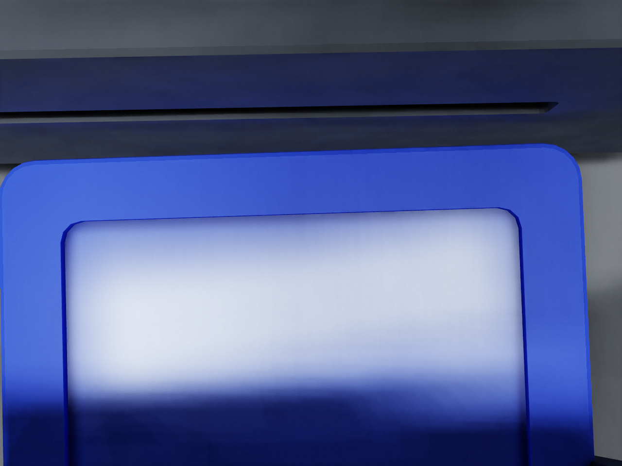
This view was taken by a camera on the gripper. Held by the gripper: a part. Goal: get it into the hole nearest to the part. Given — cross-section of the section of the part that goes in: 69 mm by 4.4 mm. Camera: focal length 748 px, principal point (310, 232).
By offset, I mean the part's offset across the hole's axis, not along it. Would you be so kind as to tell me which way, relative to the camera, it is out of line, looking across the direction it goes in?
Away from the camera
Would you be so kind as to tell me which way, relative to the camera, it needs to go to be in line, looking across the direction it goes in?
Toward the camera
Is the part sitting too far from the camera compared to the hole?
Yes
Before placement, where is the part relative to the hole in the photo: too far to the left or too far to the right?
It's too far to the right.
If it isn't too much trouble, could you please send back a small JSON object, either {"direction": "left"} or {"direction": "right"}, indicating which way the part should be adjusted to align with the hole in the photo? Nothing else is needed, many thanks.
{"direction": "left"}
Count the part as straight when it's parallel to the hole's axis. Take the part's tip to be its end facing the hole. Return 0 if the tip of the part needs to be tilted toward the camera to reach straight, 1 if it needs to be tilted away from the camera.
1
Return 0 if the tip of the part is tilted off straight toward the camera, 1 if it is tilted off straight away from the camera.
0
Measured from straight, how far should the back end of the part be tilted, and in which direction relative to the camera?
1.8°, toward the camera
